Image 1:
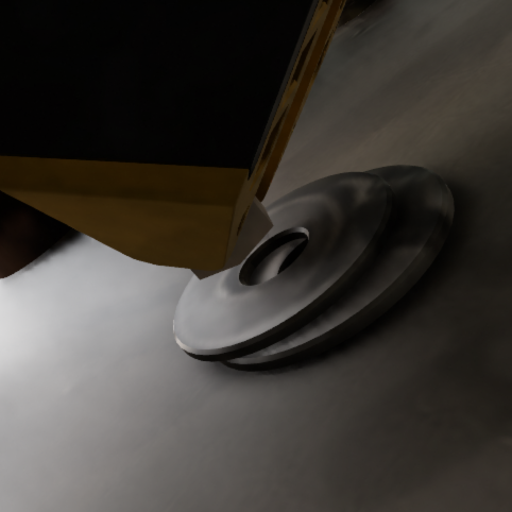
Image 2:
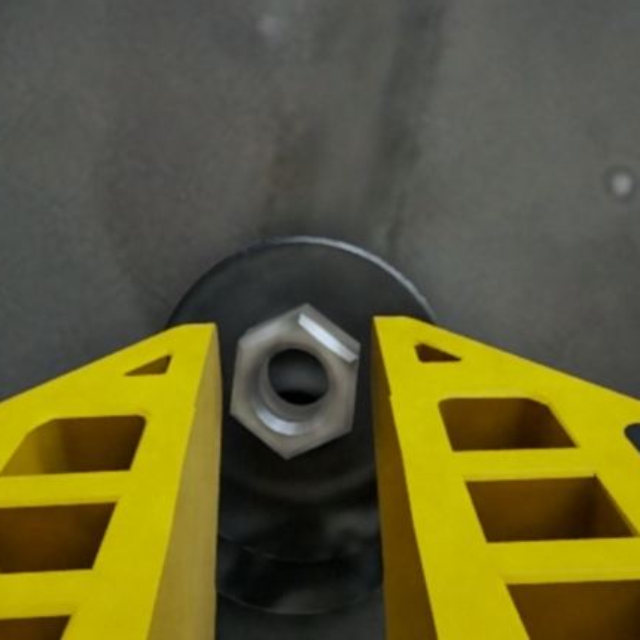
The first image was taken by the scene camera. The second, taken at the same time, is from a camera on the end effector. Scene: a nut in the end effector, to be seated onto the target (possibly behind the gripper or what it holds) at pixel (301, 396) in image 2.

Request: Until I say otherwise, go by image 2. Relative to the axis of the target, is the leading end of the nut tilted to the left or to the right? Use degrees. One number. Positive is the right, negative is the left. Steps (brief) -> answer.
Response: Leading end at (300, 370)
10 mm back along its center line: (290, 393)
If it were straight, that would be at (292, 393)
The difference has a component of 2.4 px to the left
At about 8.34 px/mm, that's 2.4 / 8.34 = 0.3 mm
Its rear end leans asin(0.3 / 10) = 2° that way, so its leading end points to the right
Answer: 2
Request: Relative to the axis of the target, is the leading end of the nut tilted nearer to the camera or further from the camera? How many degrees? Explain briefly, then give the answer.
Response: If it were straight, the nut would be seen about 16° from end-on
It's seen about 17° from end-on
Its rear end leans 17 - 16 = 1° further from the camera, so its leading end points nearer to the camera
Answer: 1° nearer
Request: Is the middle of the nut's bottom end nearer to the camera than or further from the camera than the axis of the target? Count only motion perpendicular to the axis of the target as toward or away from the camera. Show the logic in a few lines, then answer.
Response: Image 2: leading end at (300, 370), target at (301, 396)
Image 1: leading end at (232, 243), target at (273, 255)
Let g be the gap along the axis, d the offset away from image 2's camera, and s the offset to the right in image 2
s ≈ -1.2 mm
In image 2 it looks -2.9 mm out along the axis: 0.3 g + 0.95 d + 0.02 s = -2.9
In image 1 it looks 5.9 mm out along the axis: 0.92 g - 0.3 d + 0.26 s = 5.9
Solving: g = 5.2 mm, d = -4.7 mm
Answer: Nearer
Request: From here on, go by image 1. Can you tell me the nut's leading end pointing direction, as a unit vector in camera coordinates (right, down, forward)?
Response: [0.64, 0.72, 0.26]
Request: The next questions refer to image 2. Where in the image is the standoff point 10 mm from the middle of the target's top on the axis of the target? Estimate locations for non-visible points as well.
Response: (294, 420)
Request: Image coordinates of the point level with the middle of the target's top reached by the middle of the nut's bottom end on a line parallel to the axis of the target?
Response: (303, 360)
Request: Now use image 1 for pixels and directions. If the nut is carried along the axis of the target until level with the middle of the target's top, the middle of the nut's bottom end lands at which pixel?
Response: (250, 265)
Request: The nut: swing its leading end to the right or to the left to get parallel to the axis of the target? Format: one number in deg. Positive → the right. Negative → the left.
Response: -1
